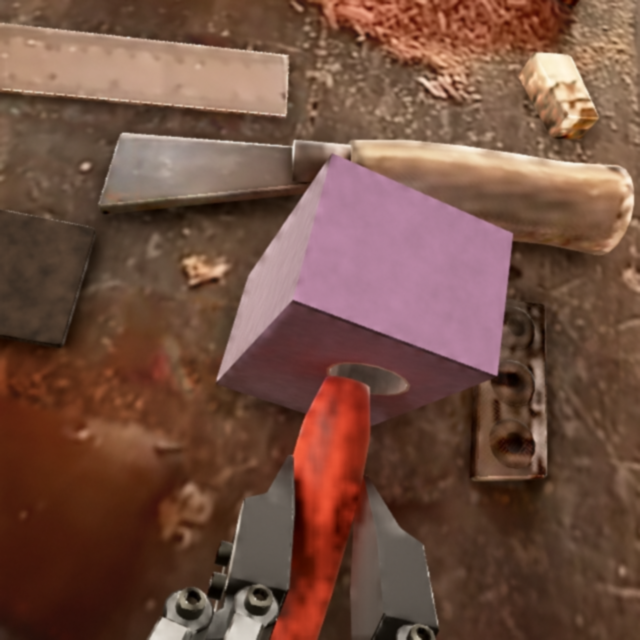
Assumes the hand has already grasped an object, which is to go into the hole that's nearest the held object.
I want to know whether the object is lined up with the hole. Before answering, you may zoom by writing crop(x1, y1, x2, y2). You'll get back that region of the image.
crop(160, 280, 520, 640)
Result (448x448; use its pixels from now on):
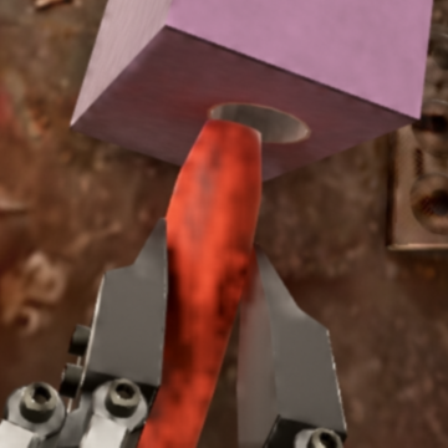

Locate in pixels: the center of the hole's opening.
(258, 124)

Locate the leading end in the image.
(233, 128)

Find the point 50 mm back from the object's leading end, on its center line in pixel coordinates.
(184, 336)

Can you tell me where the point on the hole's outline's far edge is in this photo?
(254, 139)

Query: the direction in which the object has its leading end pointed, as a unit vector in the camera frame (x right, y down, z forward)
[0.24, -0.92, 0.30]

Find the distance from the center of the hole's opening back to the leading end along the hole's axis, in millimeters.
2.8 mm

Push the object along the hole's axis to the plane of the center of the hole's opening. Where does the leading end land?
(235, 117)

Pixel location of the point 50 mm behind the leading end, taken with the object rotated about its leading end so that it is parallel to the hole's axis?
(188, 337)

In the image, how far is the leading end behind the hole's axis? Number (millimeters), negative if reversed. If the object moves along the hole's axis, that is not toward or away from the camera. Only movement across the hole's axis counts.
-0.9

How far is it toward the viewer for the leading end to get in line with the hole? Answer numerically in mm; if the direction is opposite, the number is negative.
-0.9

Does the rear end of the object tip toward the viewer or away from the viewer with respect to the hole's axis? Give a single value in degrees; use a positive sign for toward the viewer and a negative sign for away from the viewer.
-6.5

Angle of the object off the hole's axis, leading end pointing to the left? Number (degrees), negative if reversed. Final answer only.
-1.2

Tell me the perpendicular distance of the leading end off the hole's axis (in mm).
5.9 mm
